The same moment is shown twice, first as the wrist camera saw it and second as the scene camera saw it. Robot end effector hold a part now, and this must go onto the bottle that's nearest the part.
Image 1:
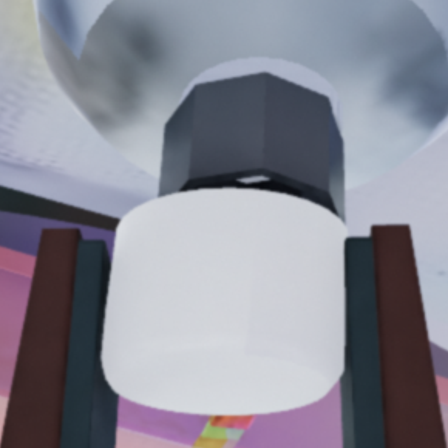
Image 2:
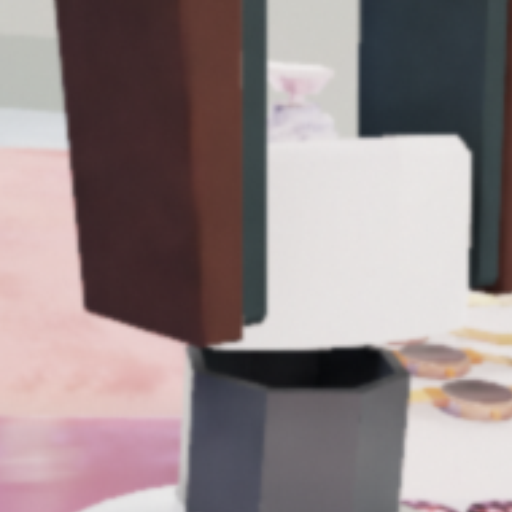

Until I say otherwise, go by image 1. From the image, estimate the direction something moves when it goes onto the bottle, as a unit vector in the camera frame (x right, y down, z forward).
[0.04, -0.83, 0.56]
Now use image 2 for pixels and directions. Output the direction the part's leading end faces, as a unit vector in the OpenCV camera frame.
[0.06, 0.99, 0.11]
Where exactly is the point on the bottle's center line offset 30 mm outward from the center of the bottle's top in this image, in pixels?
(317, 62)
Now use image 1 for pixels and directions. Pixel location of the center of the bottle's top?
(252, 226)
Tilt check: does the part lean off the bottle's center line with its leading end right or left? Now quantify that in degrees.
left, 1.3°
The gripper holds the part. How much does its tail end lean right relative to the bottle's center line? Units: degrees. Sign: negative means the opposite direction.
1.3
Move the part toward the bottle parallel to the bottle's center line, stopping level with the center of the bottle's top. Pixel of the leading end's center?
(233, 215)
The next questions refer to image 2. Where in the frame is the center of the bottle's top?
(296, 360)
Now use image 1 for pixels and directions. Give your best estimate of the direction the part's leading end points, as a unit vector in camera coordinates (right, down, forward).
[0.02, -0.92, 0.39]
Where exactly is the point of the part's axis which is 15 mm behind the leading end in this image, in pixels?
(229, 357)
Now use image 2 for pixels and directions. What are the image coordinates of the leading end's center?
(330, 330)
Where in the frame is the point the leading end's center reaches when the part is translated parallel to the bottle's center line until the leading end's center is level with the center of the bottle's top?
(327, 363)
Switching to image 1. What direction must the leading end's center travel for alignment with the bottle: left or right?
right
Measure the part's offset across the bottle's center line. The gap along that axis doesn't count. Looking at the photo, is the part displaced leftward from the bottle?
Yes
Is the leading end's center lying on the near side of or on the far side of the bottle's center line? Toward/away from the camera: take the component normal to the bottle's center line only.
near side
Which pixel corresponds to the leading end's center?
(231, 238)
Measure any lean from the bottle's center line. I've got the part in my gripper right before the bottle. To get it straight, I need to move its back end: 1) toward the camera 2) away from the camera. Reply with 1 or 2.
1
